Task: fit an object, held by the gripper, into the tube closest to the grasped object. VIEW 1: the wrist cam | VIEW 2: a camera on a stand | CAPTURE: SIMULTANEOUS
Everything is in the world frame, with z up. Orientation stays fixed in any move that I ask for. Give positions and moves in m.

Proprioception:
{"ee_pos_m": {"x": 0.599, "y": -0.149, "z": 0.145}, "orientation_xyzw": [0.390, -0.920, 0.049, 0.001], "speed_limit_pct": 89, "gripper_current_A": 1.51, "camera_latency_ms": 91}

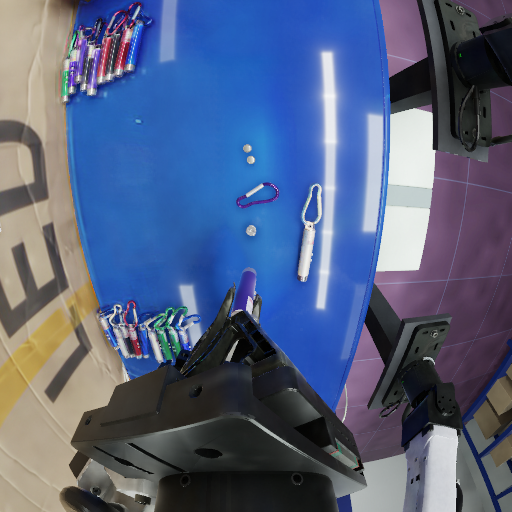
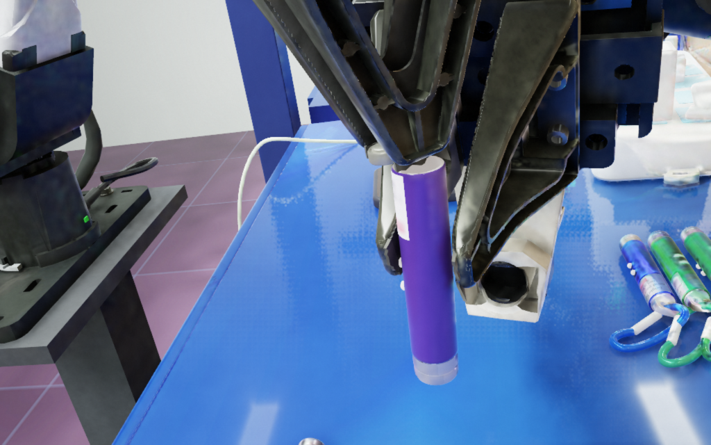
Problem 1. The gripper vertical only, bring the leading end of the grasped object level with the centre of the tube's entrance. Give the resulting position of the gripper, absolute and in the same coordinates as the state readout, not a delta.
{"x": 0.599, "y": -0.149, "z": 0.143}
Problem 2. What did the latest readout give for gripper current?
1.51 A
